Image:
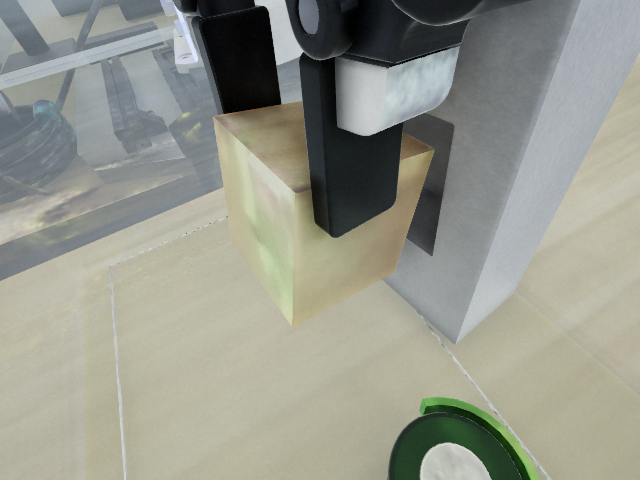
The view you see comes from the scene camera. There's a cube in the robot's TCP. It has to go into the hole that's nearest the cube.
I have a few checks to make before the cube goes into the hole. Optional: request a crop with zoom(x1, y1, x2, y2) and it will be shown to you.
zoom(210, 0, 540, 330)
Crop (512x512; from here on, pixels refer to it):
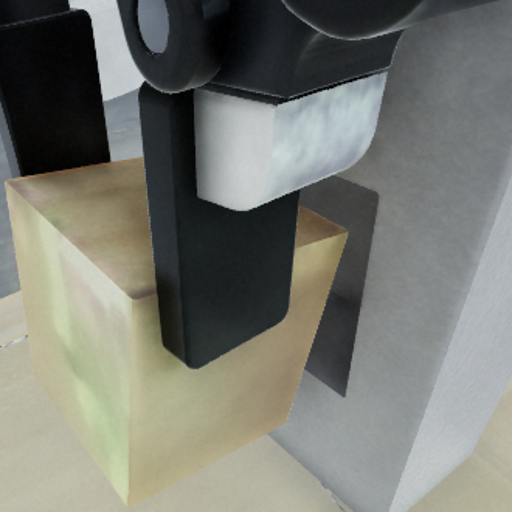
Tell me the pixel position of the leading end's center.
[241, 288]
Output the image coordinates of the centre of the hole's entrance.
[274, 265]
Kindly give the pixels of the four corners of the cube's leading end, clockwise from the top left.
[193, 146], [351, 230], [287, 423], [176, 323]
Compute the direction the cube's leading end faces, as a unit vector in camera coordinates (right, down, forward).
[0.82, -0.34, 0.46]
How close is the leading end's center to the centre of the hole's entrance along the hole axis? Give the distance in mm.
6 mm
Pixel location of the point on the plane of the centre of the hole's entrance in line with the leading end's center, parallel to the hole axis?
[260, 277]
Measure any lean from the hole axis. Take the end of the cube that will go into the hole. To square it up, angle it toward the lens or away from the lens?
Toward the lens
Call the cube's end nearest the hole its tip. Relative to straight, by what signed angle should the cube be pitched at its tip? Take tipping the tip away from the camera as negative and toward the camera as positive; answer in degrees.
+9.5°
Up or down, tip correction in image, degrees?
Up 9.0°
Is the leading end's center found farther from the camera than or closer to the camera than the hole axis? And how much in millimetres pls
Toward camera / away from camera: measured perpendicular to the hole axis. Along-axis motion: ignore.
Farther, 8 mm
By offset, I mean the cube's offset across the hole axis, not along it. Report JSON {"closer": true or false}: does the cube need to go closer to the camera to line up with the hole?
{"closer": true}
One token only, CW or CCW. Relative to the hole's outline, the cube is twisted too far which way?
CW
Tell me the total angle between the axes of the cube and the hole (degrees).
13.1°
